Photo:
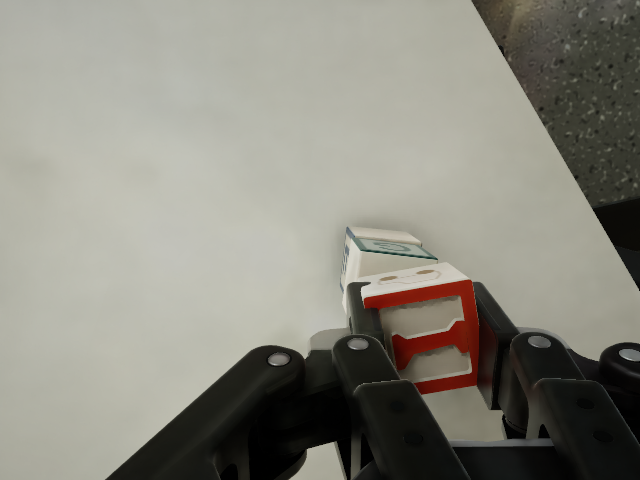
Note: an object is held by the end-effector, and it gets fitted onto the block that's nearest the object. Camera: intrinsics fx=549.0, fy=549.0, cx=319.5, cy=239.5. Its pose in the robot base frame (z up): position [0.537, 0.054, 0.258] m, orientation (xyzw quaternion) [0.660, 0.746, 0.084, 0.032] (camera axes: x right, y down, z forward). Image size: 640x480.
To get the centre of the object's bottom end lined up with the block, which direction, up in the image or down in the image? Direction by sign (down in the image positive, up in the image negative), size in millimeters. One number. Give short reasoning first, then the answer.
Leading end at (409, 313), block at (394, 293)
Gap along the axis ≈ 26.9 mm
Pushed straight on, it lands at (393, 292)
Its miss has a component of 0.7 px up in the image
Scale that way ≈ 2.58 px/mm
Offset = 0.7 / 2.58 = 0.3 mm
Final answer: +0.3

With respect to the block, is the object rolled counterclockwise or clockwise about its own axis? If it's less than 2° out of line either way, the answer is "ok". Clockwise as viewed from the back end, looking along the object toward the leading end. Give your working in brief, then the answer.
Across its leading end, its midline runs from (364, 321) to (454, 305)
Matched to the block, that would run from (364, 307) to (454, 319)
So it's rolled about 18° counterclockwise
Final answer: counterclockwise

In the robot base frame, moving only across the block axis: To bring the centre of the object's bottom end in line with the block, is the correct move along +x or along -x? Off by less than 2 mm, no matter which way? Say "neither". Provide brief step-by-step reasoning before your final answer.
Move right ≈ 0.3 mm, along [-0.13, 0.99, 0.00]
Move down in the image ≈ 0.3 mm, along [0.99, 0.13, 0.00]
x: 0.3 × -0.13 + 0.3 × 0.99 = 0.3 mm
Final answer: neither

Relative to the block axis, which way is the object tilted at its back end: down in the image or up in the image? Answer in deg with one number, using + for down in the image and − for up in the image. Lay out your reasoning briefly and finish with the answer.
Leading end at (409, 313)
20 mm back along its center line: (419, 330)
If it were straight, that would be at (424, 334)
The difference has a component of 3.4 px up in the image
At about 3.29 px/mm, that's 3.4 / 3.29 = 1.0 mm
Its back end leans asin(1.0 / 20) = 3° that way, so its leading end points down in the image
Final answer: -3

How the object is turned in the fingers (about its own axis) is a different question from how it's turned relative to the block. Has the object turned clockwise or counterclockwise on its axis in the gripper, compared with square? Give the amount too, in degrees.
10° counterclockwise

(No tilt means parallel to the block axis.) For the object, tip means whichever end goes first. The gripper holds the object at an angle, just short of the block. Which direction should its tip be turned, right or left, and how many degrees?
Left, 4 degrees

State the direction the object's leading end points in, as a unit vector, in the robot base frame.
[0.04, 0.08, -1.00]

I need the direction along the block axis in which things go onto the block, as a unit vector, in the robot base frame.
[0.00, 0.00, -1.00]

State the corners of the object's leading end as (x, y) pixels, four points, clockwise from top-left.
(356, 277), (447, 261), (461, 349), (372, 364)

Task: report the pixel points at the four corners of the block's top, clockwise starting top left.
(360, 249), (439, 258), (427, 335), (349, 327)

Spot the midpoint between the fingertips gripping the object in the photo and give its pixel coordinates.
(411, 310)

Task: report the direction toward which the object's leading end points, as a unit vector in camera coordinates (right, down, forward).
[0.01, -0.12, 0.99]

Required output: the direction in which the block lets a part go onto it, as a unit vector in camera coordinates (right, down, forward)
[-0.06, -0.17, 0.98]
